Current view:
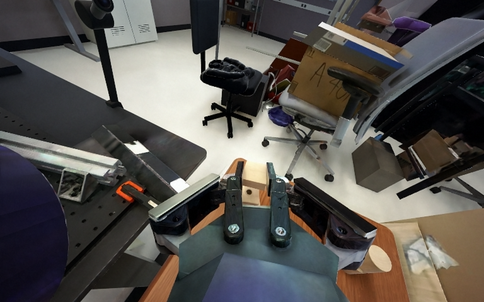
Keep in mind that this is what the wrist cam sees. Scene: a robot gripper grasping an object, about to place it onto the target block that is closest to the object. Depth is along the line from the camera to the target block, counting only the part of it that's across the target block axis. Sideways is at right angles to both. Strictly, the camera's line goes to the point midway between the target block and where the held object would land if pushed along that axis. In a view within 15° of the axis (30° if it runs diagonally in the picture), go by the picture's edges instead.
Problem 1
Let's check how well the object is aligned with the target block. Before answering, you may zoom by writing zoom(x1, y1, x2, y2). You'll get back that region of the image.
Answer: zoom(190, 120, 290, 220)
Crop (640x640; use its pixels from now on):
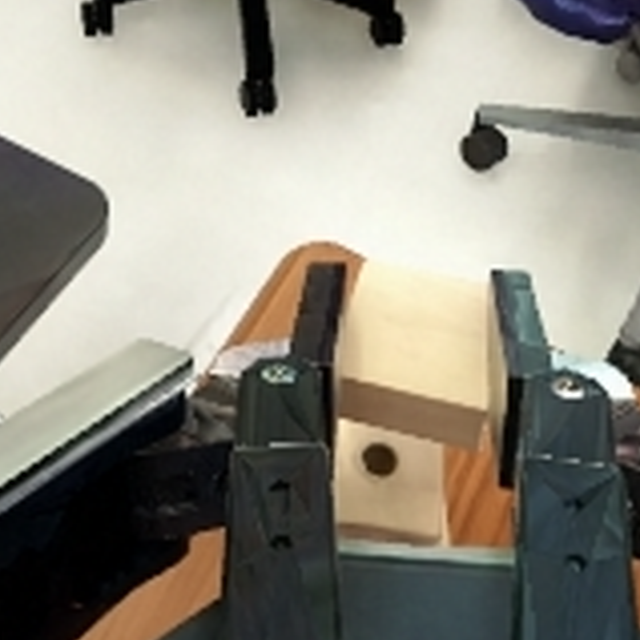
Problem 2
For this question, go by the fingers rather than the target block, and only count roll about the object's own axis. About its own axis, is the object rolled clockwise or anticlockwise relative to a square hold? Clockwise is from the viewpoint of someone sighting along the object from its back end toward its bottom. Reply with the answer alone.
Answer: clockwise
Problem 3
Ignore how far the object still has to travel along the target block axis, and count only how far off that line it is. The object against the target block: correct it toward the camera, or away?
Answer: toward the camera
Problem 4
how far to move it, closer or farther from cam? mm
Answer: closer, 1.5 mm
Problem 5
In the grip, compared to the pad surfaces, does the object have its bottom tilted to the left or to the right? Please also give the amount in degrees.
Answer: 0°
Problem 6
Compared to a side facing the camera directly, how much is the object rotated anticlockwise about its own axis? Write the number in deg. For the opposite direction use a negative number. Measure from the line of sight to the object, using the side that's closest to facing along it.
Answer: -9
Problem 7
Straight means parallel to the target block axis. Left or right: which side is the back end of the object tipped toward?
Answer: Left
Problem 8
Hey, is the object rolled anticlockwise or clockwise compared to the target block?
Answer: clockwise
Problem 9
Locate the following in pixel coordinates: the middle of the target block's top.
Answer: (380, 460)
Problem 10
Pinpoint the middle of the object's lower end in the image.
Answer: (418, 373)
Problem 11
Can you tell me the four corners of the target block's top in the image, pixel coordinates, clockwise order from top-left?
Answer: (321, 389), (445, 409), (445, 536), (308, 516)
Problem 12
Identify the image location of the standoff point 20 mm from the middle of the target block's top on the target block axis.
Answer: (400, 416)
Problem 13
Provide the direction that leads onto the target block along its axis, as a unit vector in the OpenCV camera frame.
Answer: [-0.17, 0.65, 0.74]
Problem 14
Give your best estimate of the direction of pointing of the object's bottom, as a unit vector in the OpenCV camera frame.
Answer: [0.02, 0.72, 0.70]
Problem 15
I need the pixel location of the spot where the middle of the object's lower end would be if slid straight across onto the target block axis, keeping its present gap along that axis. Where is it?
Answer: (417, 379)
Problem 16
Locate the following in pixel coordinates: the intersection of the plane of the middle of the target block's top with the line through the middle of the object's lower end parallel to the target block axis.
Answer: (382, 453)
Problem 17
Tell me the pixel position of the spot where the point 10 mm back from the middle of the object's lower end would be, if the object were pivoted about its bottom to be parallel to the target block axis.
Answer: (430, 346)
